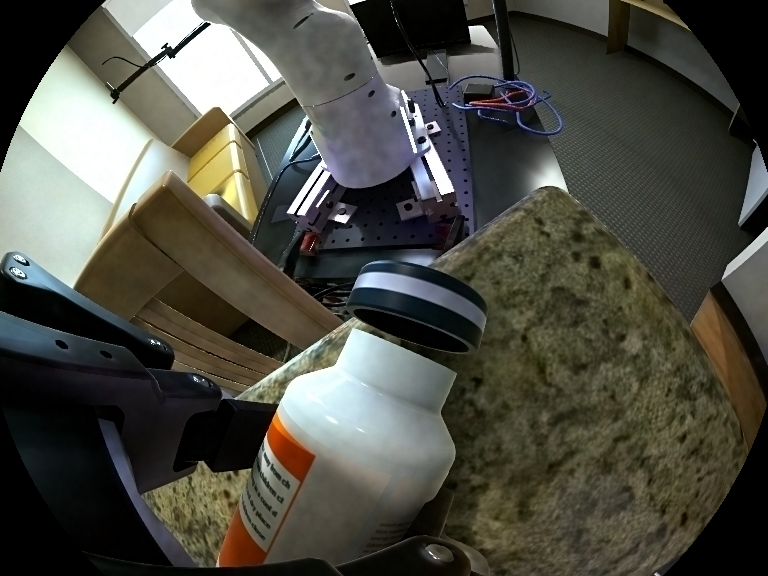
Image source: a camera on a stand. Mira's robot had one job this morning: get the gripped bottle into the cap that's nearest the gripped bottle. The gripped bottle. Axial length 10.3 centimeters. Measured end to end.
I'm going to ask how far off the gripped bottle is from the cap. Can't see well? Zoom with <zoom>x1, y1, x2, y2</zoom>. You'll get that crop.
<zoom>210, 166, 620, 576</zoom>
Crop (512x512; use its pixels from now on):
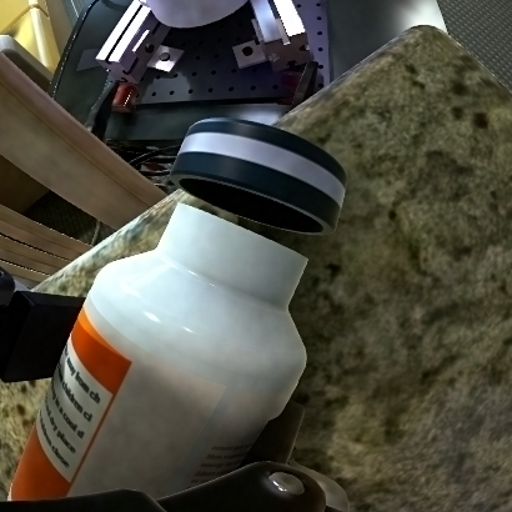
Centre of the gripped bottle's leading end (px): [242, 232]
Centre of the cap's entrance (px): [250, 208]
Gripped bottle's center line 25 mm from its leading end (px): [196, 332]
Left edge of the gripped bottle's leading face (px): [179, 204]
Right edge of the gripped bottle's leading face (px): [306, 259]
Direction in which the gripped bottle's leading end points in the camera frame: [0.41, -0.88, 0.24]
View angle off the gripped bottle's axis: 86.7°
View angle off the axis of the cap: 80.6°
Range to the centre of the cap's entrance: 7.9 cm

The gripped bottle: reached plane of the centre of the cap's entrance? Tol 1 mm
No
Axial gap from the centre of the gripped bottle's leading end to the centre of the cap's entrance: 6.0 mm
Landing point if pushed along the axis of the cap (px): [251, 208]

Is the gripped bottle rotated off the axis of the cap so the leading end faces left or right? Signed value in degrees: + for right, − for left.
4.7

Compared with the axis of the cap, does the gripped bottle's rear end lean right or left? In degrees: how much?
4.7° left

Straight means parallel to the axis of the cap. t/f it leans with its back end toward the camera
false
